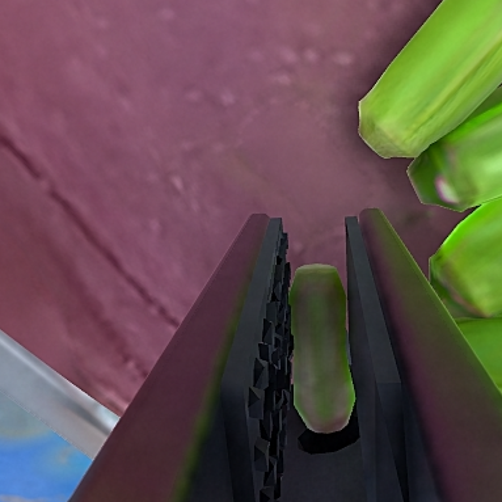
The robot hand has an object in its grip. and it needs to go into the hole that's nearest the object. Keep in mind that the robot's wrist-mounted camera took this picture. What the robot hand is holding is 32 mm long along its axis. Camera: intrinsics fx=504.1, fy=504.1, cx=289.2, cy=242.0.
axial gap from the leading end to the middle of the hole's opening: 2.9 mm
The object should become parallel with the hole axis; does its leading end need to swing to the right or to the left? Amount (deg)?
16° right
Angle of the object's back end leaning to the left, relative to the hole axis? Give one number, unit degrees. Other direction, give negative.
-16
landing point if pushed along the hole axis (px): [332, 432]
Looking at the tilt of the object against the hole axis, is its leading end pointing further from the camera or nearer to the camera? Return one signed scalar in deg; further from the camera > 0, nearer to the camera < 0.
-8
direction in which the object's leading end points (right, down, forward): [0.13, 0.94, 0.31]
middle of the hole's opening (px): [331, 434]
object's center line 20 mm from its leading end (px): [315, 330]
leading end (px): [327, 422]
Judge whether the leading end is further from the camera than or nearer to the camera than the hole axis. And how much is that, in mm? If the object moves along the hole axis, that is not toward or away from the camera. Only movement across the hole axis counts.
0.3 mm further
